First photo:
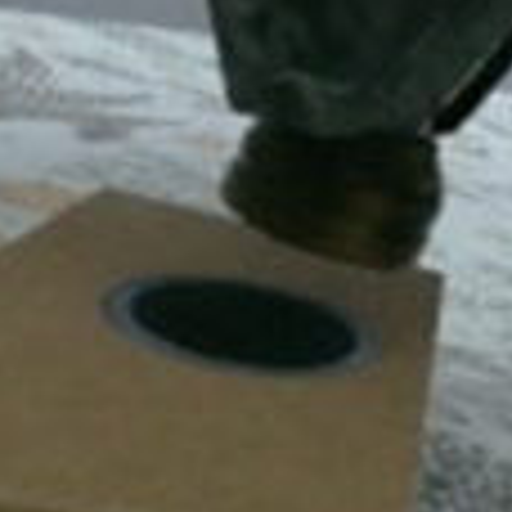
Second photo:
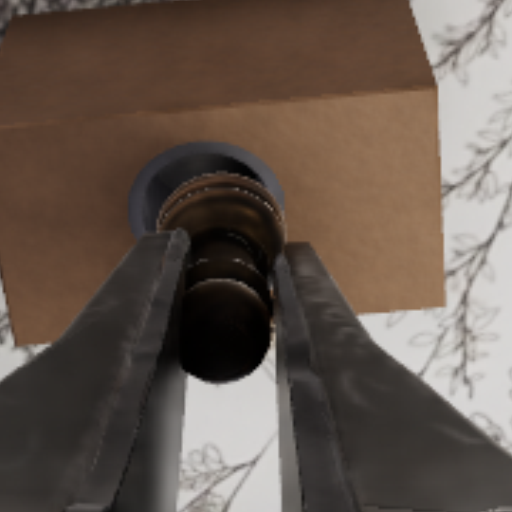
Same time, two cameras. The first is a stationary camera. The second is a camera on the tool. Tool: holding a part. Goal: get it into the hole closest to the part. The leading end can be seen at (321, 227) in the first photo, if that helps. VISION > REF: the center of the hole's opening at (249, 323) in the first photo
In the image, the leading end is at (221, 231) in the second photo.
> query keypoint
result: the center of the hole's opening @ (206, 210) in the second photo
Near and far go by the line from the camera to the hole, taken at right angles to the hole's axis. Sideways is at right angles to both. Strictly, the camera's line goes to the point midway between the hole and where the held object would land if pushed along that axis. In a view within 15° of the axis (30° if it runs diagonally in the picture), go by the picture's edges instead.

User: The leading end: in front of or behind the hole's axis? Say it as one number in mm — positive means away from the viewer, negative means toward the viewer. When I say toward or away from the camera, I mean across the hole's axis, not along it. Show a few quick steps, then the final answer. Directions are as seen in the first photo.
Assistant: The first photo: leading end at (321, 227), hole at (249, 323)
The second photo: leading end at (221, 231), hole at (206, 210)
Let g be the gap along the axis, d the offset away from the first photo's camera, and s the offset to the right in the first photo
s ≈ 3.2 mm
In the first photo it looks 8.8 mm out along the axis: 0.93 g + 0.36 d - 0.01 s = 8.8
In the second photo it looks 1.9 mm across the axis (right is positive): -0.98 d - 0.21 s = 1.9
Solving: g = 10.5 mm, d = -2.6 mm
Answer: -2.6
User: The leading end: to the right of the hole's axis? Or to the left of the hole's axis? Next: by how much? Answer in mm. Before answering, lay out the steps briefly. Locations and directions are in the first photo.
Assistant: Leading end at (321, 227), hole at (249, 323)
Gap along the axis ≈ 10.5 mm
Pushed straight in, it lands at (287, 342)
Its miss has a component of 41.5 px to the right
Scale that way ≈ 13.15 px/mm
Offset = 41.5 / 13.15 = 3.2 mm
Answer: right, 3.2 mm
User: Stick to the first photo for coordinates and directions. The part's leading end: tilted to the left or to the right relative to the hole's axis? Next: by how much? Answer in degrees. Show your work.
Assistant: Leading end at (321, 227)
10 mm back along its center line: (371, 119)
If it were straight, that would be at (355, 114)
The difference has a component of 16.4 px to the right
At about 13.43 px/mm, that's 16.4 / 13.43 = 1.2 mm
Its rear end leans asin(1.2 / 10) = 7° that way, so its leading end points to the left
Answer: left, 7 degrees
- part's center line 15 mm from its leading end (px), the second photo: (220, 291)
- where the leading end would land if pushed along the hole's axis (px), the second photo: (221, 187)
